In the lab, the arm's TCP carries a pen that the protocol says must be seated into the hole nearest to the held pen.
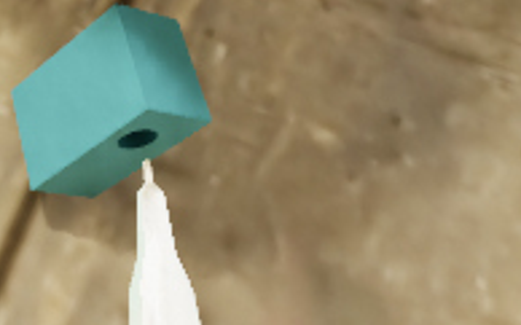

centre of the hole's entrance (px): (137, 139)
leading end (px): (146, 161)
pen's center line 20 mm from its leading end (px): (156, 250)
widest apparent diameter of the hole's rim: 41 px
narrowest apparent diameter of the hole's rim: 17 px
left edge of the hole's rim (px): (117, 144)
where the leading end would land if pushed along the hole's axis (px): (139, 135)
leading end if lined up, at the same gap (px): (145, 165)
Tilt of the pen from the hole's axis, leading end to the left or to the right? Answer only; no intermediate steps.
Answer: right
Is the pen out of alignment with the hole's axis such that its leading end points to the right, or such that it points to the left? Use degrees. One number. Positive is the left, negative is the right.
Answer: -9.2
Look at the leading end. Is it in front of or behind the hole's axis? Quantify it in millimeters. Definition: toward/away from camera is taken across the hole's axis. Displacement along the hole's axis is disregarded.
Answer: in front, 2 mm
